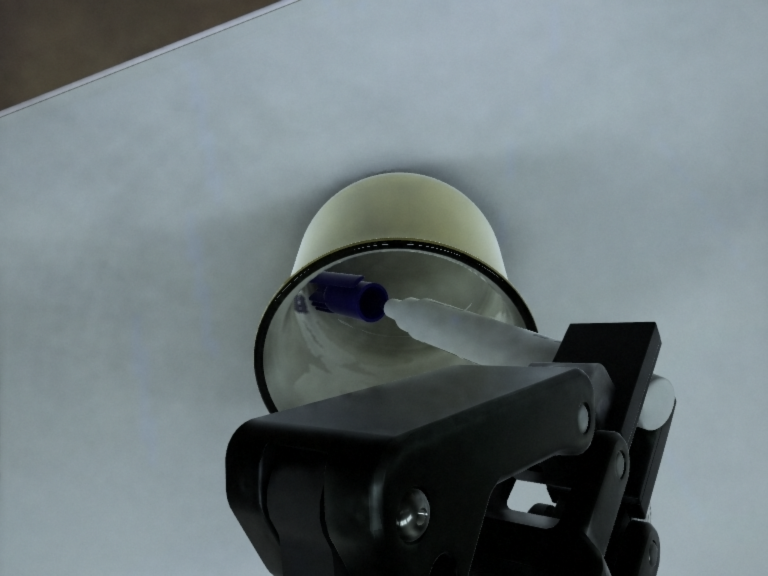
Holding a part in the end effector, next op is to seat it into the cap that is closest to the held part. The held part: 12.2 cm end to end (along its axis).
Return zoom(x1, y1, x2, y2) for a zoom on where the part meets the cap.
zoom(330, 270, 430, 370)
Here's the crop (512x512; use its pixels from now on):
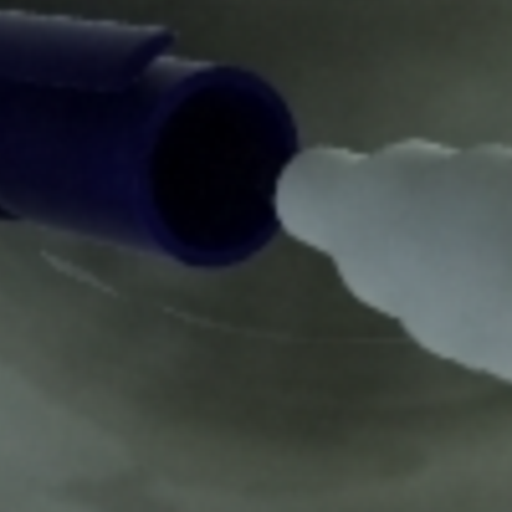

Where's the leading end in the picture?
(264, 175)

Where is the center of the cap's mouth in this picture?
(220, 168)

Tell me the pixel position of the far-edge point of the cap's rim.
(287, 180)

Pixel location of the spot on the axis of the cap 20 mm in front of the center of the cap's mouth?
(382, 199)

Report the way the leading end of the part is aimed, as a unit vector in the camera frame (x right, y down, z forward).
[-0.52, -0.17, 0.84]

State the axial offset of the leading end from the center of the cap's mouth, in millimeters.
5.4 mm

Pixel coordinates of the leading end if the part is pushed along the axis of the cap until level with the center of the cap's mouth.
(223, 167)

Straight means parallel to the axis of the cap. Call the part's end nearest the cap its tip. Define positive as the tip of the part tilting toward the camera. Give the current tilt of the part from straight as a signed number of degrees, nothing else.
-4

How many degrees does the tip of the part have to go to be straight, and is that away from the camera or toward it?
4°, toward the camera

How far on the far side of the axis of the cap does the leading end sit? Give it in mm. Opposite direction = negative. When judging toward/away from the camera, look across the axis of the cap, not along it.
+0.2

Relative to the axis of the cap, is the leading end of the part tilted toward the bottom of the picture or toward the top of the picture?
up

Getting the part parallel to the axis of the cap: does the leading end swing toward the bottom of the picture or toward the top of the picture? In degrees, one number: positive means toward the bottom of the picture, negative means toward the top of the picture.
+5
